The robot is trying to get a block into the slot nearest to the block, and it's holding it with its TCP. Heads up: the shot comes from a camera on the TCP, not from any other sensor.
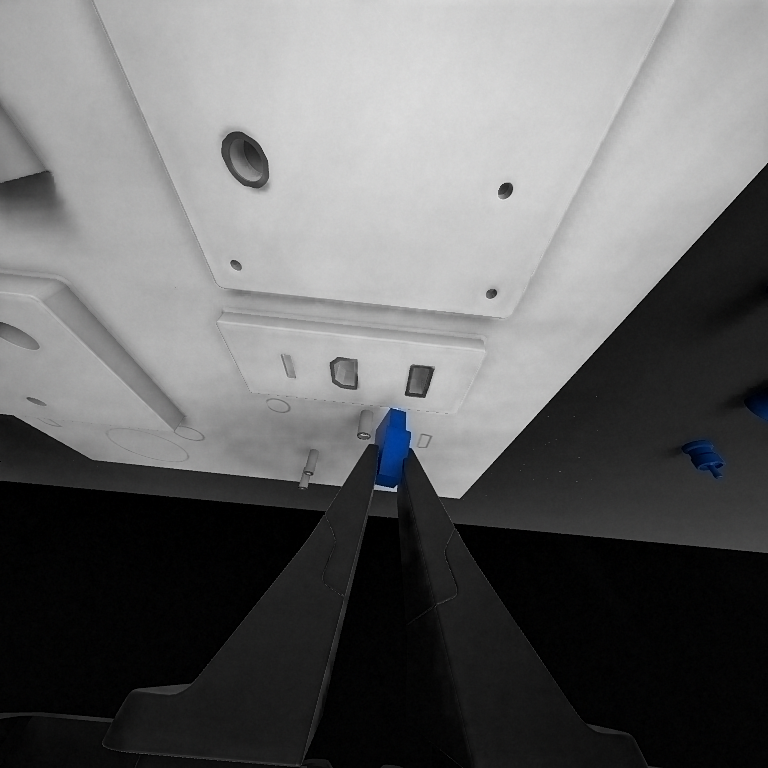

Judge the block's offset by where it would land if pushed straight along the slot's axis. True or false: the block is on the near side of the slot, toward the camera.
True
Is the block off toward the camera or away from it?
toward
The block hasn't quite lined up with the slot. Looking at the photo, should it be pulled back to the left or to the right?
It should be pulled back to the right.
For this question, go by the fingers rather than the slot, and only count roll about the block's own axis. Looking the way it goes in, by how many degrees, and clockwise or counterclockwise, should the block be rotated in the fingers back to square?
It should be rotated 14.5° counterclockwise back to square.
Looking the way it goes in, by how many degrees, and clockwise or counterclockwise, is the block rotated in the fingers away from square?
It's rotated 14.5° clockwise away from square.
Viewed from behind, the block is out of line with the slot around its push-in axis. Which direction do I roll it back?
Counterclockwise
